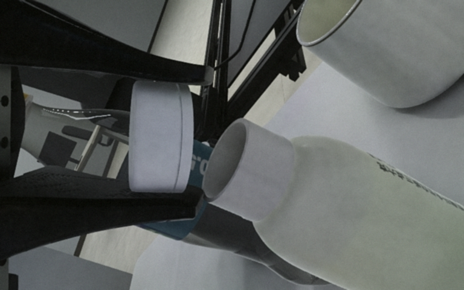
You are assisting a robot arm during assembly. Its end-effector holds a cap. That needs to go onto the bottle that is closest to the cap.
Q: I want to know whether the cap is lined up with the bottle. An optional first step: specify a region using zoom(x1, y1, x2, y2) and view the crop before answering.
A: zoom(70, 60, 250, 240)
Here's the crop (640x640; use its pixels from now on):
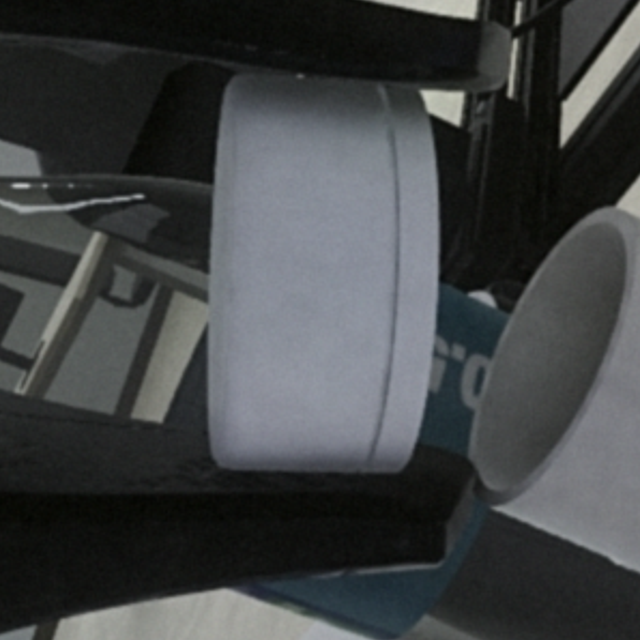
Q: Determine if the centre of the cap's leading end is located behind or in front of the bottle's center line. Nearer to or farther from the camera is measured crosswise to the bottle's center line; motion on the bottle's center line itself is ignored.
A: behind
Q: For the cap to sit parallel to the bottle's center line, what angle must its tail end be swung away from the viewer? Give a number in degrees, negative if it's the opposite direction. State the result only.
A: -2
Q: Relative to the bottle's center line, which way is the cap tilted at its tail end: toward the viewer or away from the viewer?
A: away
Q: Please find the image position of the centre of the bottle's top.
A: (547, 353)
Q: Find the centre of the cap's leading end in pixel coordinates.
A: (398, 278)
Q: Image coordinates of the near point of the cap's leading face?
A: (437, 298)
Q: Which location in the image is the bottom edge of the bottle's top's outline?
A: (478, 503)
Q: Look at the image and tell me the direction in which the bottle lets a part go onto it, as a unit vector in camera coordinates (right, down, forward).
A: [0.85, 0.40, 0.34]
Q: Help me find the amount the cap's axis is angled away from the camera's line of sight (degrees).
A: 80 degrees
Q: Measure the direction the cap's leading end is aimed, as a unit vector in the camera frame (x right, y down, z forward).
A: [0.95, 0.04, 0.30]
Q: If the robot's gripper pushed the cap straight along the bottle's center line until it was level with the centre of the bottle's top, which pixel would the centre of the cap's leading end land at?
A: (542, 344)
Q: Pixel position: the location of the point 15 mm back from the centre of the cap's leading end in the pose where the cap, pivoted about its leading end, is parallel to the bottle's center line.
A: (260, 215)
